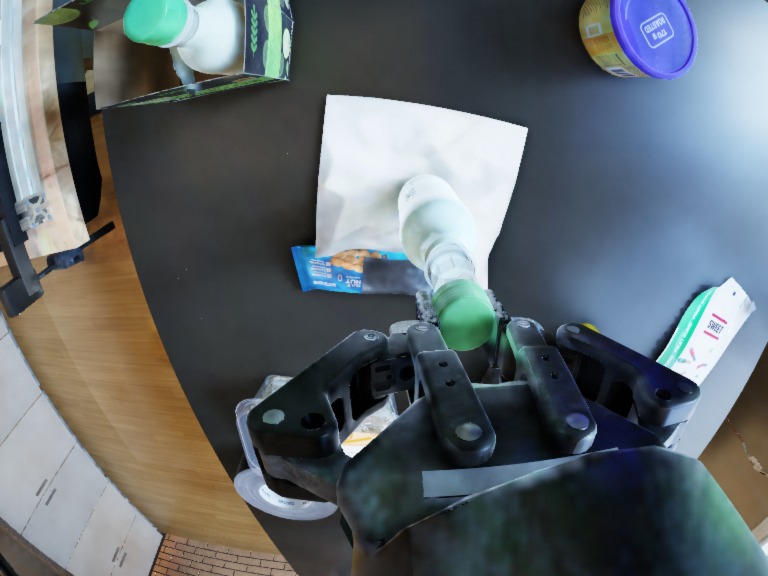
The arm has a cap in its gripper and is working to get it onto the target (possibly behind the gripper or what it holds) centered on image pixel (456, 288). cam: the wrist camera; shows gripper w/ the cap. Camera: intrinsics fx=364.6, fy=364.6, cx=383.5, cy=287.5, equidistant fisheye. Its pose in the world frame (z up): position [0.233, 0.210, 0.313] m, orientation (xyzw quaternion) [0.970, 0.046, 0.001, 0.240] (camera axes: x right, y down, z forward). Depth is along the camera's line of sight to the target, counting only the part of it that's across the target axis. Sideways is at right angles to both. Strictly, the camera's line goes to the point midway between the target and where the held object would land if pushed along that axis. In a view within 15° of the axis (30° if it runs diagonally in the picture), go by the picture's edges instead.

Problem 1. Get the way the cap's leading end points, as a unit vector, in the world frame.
[0.00, -0.07, -1.00]
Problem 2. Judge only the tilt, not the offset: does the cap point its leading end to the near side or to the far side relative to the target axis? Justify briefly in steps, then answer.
If it were straight, the cap would be seen about 32° from end-on
It's seen about 29° from end-on
Its back end leans 32 - 29 = 3° to the near side, so its leading end points to the far side
Answer: Far side
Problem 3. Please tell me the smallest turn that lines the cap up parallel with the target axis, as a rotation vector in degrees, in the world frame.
[4, 0, 0]
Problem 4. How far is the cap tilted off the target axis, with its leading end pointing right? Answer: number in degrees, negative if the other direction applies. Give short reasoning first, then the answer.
Leading end at (459, 306)
10 mm back along its center line: (463, 316)
If it were straight, that would be at (462, 318)
The difference has a component of 0.8 px right
At about 2.4 px/mm, that's 0.8 / 2.4 = 0.3 mm
Its back end leans asin(0.3 / 10) = 2° that way, so its leading end points left
Answer: -2
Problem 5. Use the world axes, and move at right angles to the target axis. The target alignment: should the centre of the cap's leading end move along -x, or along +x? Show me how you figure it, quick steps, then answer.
Move right ≈ 1.5 mm, along [0.90, 0.44, 0.00]
Move to the far side ≈ -5.4 mm, along [0.44, -0.90, 0.00]
x: 1.5 × 0.9 + -5.4 × 0.44 = -1.0 mm
Answer: -x
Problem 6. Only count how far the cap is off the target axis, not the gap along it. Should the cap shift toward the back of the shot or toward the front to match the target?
Toward the front
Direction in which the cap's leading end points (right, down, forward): [0.01, -0.40, 0.92]
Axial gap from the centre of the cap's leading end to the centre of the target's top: 6.2 mm
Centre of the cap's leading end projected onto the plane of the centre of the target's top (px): (456, 299)
